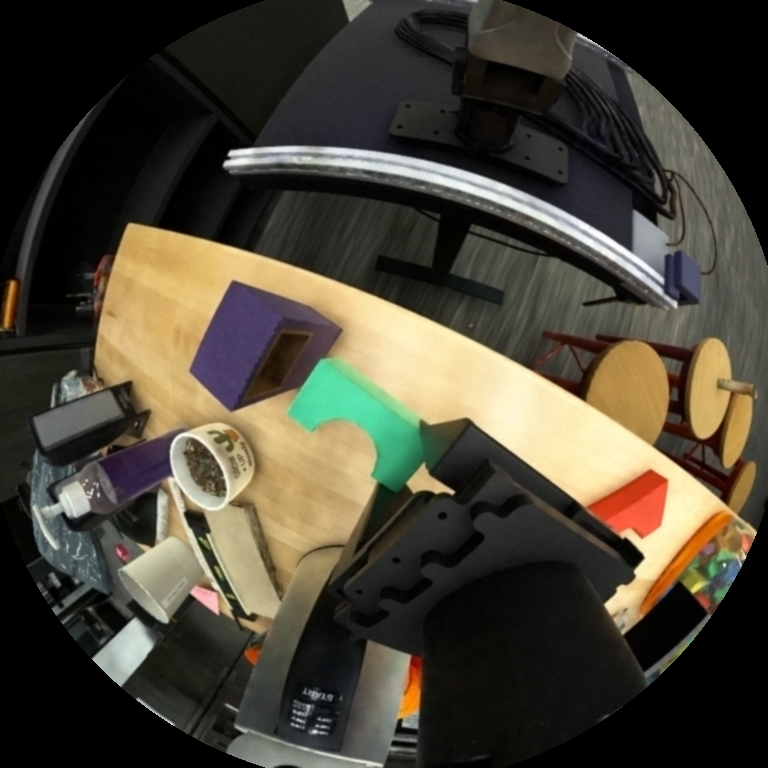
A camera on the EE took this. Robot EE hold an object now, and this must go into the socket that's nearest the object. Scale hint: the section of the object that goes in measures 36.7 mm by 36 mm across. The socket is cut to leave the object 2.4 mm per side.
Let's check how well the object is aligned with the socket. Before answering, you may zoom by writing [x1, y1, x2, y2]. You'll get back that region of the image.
[190, 220, 500, 530]
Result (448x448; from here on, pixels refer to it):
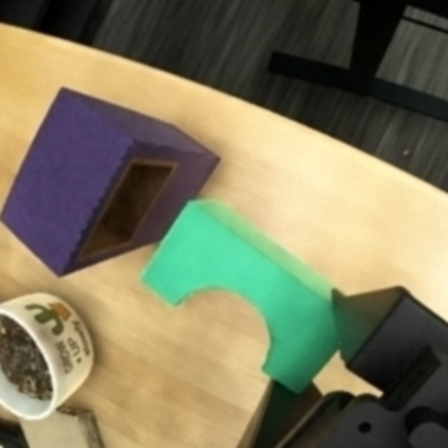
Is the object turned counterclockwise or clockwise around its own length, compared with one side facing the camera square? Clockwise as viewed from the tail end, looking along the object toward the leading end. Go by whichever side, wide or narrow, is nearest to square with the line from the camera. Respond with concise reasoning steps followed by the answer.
Across its leading end, its midline runs from [157, 270] to [203, 198]
Square to the camera, that would run from [152, 271] to [206, 200]
So it's rolled about 17° counterclockwise
So: Counterclockwise
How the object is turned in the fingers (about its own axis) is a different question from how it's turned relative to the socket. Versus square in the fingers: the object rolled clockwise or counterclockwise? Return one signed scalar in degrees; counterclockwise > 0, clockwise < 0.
-1
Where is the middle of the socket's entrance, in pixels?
[130, 208]
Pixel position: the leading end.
[179, 235]
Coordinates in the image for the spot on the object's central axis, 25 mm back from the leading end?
[228, 272]
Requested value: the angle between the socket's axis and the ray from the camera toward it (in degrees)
69
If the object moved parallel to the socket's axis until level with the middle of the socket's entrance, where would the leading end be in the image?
[137, 203]
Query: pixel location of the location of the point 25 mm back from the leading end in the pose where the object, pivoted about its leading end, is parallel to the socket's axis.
[228, 272]
